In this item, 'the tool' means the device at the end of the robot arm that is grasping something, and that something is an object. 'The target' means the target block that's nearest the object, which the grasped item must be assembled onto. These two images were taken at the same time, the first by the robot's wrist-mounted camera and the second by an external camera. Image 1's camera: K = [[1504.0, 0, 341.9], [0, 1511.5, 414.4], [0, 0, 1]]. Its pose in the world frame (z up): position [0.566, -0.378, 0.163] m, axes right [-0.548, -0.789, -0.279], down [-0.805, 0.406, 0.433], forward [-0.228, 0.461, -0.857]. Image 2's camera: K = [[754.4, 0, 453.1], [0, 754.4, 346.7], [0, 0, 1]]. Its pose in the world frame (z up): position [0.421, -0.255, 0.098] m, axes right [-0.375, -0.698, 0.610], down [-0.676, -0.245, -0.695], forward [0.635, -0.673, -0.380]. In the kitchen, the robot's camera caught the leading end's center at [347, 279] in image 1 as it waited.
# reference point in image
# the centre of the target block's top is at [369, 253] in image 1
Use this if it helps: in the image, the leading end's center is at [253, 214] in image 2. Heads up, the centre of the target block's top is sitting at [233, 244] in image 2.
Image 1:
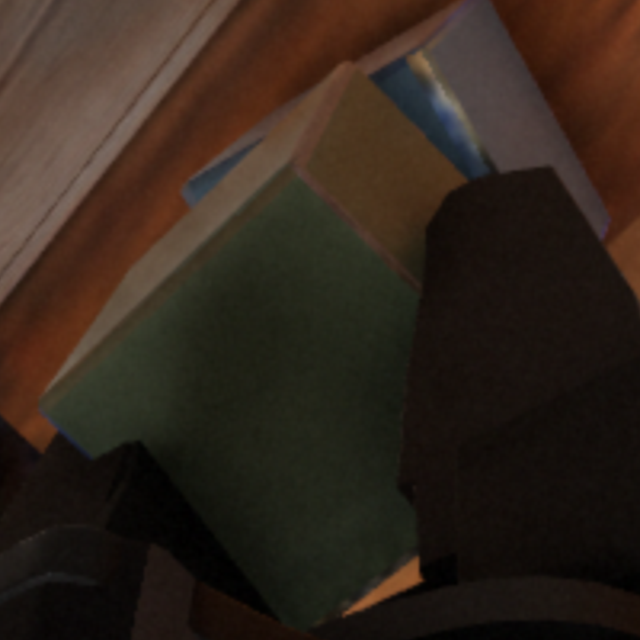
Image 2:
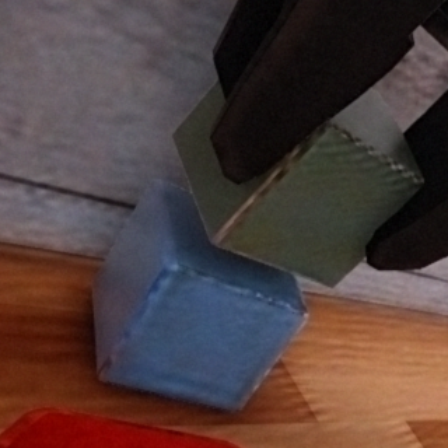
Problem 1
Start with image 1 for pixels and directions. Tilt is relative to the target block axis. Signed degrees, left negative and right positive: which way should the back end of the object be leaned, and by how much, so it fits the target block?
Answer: -8°
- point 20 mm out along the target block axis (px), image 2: [287, 163]
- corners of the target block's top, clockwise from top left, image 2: [153, 173], [283, 230], [313, 315], [168, 264]
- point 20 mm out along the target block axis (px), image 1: [308, 333]
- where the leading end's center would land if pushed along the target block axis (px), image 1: [369, 251]
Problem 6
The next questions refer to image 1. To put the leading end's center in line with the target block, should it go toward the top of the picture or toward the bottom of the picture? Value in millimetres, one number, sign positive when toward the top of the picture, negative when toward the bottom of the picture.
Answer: -0.2
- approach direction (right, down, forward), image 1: [0.28, -0.43, 0.86]
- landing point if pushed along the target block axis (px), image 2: [233, 244]
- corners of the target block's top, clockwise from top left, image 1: [171, 190], [418, 44], [576, 318], [326, 434]
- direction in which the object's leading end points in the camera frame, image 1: [0.13, -0.45, 0.88]
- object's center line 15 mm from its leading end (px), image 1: [324, 346]
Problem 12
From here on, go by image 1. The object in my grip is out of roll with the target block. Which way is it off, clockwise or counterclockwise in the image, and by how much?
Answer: Counterclockwise, by 12°.
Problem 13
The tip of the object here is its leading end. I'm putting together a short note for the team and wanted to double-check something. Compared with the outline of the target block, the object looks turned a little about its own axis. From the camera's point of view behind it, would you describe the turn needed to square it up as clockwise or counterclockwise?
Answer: Clockwise
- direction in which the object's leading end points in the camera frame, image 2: [-0.72, 0.60, 0.35]
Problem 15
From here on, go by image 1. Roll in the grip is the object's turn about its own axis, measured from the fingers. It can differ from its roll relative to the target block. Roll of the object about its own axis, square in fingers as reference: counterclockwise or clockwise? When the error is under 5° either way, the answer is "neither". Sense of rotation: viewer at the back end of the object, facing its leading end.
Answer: counterclockwise
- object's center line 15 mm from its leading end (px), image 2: [304, 161]
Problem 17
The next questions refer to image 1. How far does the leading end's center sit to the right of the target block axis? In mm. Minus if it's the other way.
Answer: 0.0
